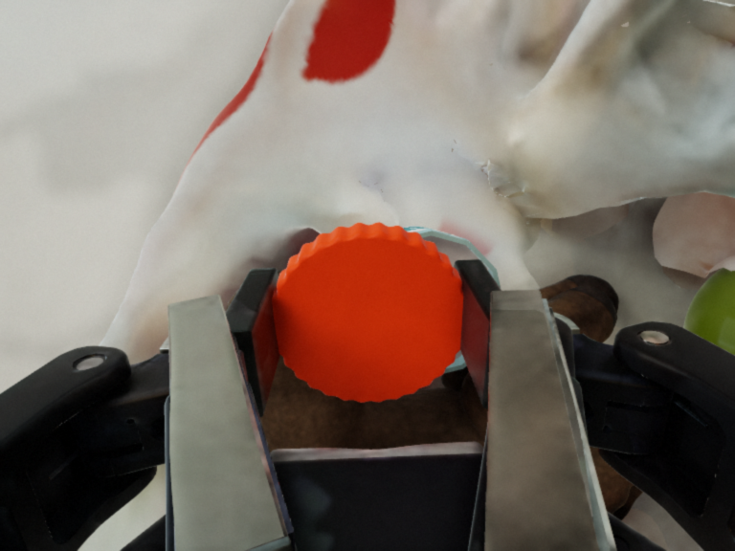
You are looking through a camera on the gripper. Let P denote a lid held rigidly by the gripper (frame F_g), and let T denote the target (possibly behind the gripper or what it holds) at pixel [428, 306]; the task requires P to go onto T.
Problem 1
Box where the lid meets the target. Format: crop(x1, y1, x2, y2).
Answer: crop(140, 121, 570, 551)
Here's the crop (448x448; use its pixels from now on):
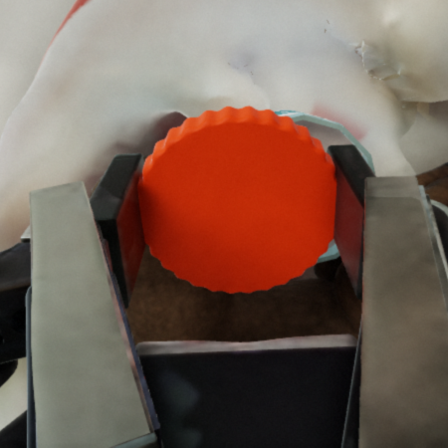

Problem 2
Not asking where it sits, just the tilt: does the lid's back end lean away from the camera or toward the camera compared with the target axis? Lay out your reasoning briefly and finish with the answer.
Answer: If it were straight, the lid would be seen about 16° from end-on
It's seen about 31° from end-on
Its back end leans 31 - 16 = 15° away from the camera, so its leading end points toward the camera
=> Away

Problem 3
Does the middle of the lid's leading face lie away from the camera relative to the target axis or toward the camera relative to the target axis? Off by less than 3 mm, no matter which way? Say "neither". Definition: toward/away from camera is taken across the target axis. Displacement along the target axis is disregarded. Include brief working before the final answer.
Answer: Leading end at (238, 198), target at (300, 193)
Gap along the axis ≈ 15.6 mm
Pushed straight on, it lands at (237, 183)
Its miss has a component of 27.8 px toward the camera
Scale that way ≈ 3.33 px/mm
Offset = 27.8 / 3.33 = 8.3 mm
=> Toward
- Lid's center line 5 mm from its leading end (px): (239, 208)
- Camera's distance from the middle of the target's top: 15.3 cm
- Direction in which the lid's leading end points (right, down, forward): [-0.02, -0.45, 0.89]
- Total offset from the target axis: 18.7 mm
